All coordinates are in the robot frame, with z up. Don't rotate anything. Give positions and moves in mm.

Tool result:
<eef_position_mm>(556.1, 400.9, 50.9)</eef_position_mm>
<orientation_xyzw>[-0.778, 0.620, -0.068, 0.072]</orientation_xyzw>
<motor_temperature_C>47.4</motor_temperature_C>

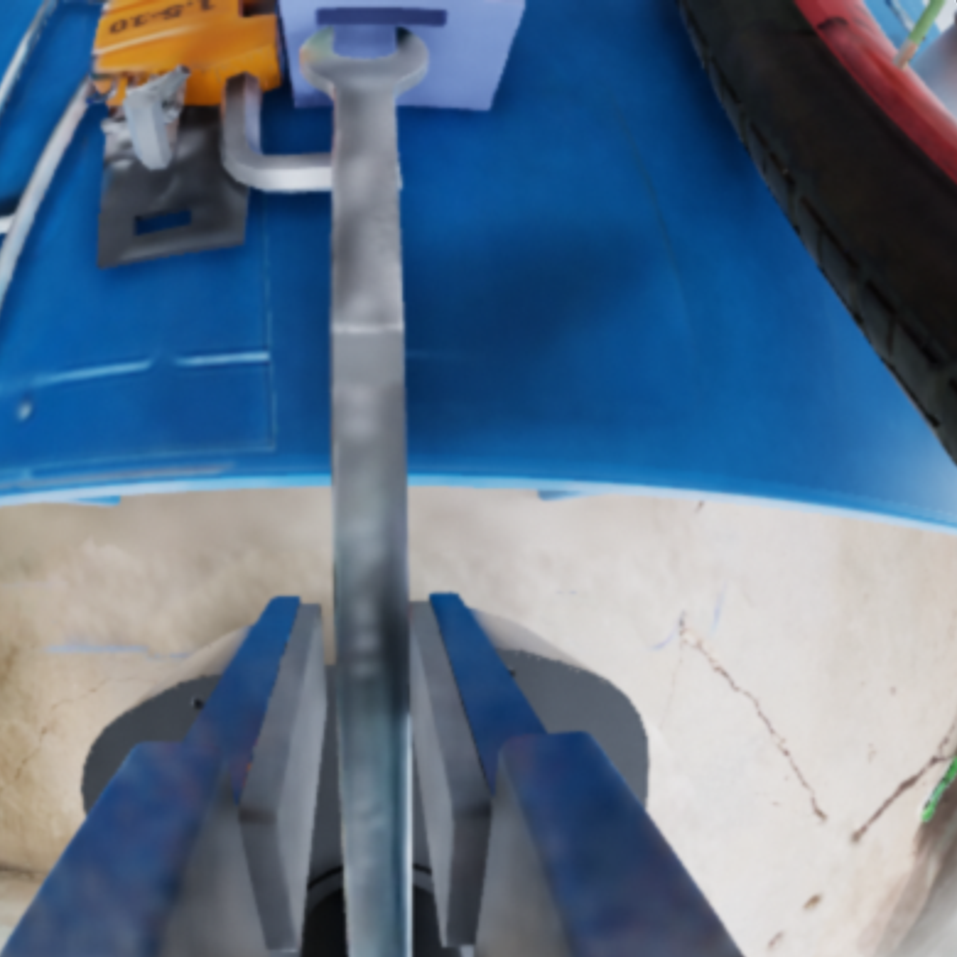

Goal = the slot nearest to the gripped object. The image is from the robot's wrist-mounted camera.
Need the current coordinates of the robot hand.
(556.1, 400.9, 50.9)
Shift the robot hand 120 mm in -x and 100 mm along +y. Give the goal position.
(436.1, 500.9, 50.9)
